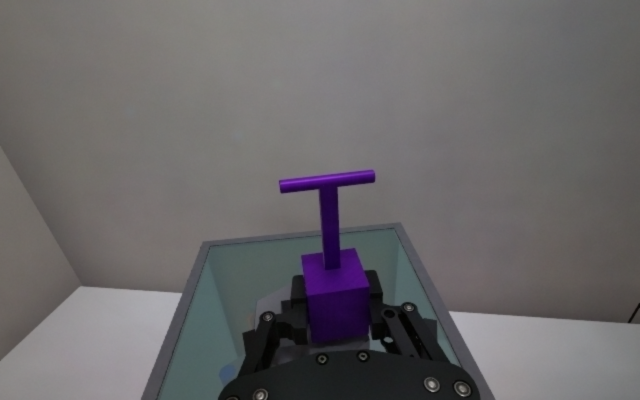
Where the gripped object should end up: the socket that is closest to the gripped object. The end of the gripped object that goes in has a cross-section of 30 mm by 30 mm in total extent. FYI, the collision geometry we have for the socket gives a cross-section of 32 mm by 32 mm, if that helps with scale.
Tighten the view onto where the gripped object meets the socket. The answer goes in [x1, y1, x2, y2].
[230, 70, 550, 390]
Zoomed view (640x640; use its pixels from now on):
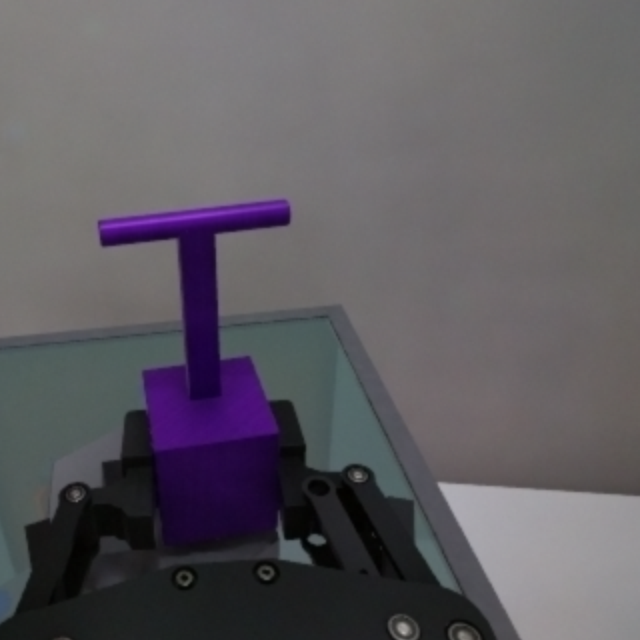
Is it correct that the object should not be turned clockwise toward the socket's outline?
No
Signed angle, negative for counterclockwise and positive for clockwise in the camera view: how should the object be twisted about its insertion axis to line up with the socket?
2°
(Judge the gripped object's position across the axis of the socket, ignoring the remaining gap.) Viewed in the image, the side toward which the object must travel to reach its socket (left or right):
Left
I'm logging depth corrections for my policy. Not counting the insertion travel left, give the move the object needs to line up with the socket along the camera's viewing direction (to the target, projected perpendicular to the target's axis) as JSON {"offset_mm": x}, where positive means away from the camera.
{"offset_mm": 4.0}
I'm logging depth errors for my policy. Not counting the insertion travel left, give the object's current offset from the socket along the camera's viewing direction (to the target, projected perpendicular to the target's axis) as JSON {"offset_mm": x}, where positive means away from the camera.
{"offset_mm": -4.0}
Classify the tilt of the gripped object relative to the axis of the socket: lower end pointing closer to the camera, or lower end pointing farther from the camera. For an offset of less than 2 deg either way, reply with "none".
none
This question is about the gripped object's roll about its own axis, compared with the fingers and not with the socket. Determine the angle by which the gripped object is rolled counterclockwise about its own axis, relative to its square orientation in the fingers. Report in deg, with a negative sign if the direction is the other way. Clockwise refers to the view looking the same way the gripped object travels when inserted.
6
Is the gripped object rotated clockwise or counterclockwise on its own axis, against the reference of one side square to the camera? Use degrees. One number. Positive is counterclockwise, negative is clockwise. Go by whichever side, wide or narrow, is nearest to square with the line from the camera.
8
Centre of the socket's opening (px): (157, 497)
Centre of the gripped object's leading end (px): (210, 492)
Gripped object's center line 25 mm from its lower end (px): (207, 425)
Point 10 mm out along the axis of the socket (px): (154, 473)
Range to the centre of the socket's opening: 19.7 cm
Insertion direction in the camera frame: [0.06, 0.87, 0.50]
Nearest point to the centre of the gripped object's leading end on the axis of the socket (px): (155, 486)
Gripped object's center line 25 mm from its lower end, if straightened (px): (207, 426)
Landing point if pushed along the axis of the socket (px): (211, 503)
